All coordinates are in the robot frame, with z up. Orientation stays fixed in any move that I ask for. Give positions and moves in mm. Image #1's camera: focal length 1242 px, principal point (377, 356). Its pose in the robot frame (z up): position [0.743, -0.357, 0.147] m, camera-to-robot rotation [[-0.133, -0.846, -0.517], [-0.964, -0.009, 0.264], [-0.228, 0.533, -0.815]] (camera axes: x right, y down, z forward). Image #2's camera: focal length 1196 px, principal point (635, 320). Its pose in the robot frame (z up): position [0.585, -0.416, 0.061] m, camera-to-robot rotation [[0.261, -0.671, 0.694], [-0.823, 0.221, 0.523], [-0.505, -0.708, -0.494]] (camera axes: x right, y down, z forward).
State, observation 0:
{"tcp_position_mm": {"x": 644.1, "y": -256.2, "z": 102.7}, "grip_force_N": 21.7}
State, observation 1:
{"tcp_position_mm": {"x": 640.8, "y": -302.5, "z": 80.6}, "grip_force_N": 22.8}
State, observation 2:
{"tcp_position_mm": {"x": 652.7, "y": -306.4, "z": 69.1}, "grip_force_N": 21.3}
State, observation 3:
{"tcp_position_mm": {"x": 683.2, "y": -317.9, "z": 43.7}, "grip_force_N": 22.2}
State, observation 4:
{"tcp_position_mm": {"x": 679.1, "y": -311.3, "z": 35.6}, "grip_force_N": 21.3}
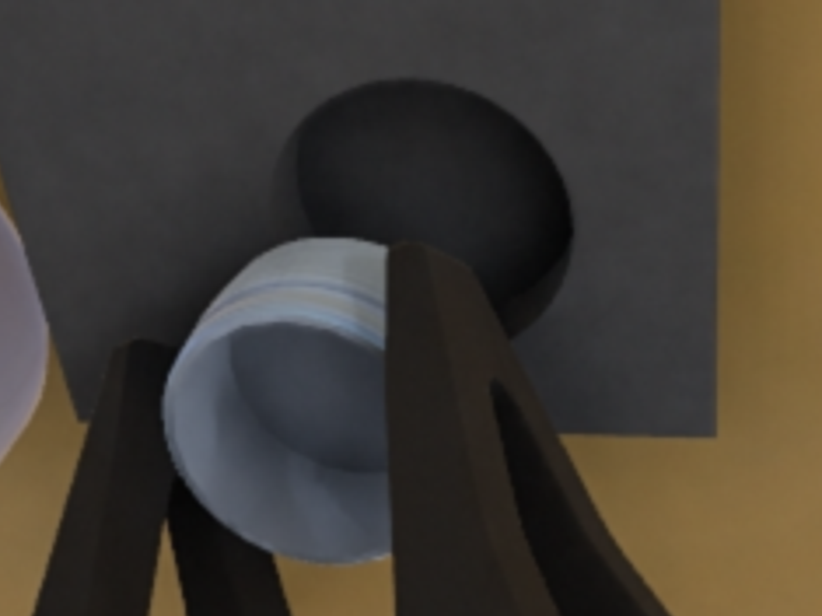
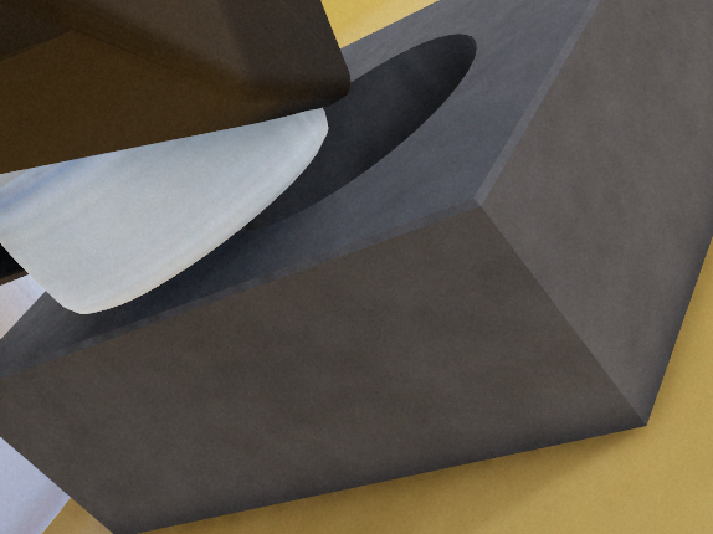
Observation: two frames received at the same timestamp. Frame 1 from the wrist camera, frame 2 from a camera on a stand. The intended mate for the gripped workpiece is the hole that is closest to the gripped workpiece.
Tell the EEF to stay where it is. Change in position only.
{"x": 0.0, "y": 0.0, "z": 0.0}

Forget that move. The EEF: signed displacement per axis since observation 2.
{"x": 26.4, "y": -4.9, "z": -33.5}

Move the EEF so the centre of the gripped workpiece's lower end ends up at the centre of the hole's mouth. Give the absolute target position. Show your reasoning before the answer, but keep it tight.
Now at {"x": 679.1, "y": -311.3, "z": 35.6}
Move by {"x": 15.7, "y": -9.2, "z": -2.7}
x: 679.1 + 15.7 = 694.8
y: -311.3 - 9.2 = -320.5
z: 35.6 - 2.7 = 32.9
=> {"x": 694.8, "y": -320.5, "z": 32.9}
